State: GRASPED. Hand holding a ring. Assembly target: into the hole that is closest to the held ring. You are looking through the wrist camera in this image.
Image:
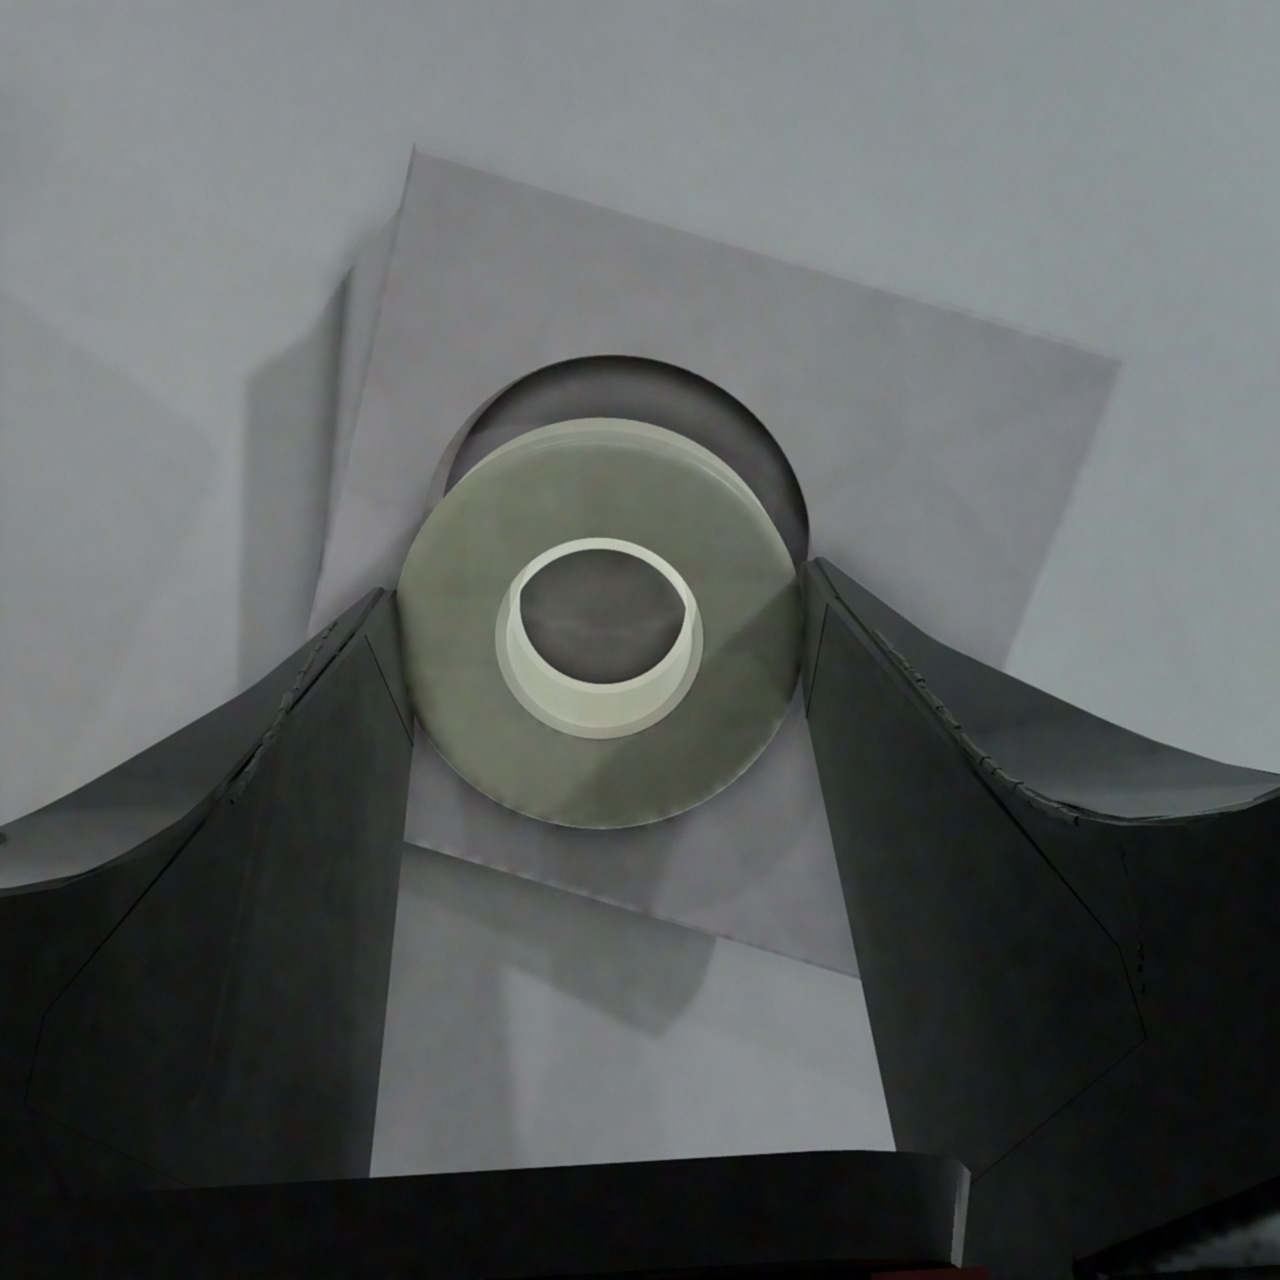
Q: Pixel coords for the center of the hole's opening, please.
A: [613, 556]
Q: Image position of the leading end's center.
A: [602, 603]
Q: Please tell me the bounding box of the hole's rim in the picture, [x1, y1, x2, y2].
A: [420, 354, 811, 741]
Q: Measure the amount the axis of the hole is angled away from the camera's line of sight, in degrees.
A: 14°
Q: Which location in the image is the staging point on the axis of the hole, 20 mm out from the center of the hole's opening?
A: [593, 592]
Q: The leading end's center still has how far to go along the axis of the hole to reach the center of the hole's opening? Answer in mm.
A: Hard to tell when looking along the axis: probably 0 to 16 mm. A side view would settle it.
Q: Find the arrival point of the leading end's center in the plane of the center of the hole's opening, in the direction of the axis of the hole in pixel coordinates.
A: [605, 597]
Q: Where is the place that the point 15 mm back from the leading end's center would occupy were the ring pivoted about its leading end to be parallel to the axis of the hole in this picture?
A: [587, 635]
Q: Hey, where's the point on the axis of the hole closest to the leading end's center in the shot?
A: [610, 561]
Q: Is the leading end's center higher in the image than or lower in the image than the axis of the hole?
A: lower
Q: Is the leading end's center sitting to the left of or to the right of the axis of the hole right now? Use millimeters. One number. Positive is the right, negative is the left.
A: -1
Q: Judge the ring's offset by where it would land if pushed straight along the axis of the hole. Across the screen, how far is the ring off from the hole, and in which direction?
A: 1 mm to the left
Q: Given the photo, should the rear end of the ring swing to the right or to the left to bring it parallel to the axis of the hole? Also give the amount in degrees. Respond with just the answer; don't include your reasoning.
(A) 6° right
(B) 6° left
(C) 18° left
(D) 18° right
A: B
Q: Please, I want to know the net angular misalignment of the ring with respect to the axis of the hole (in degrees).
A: 6°
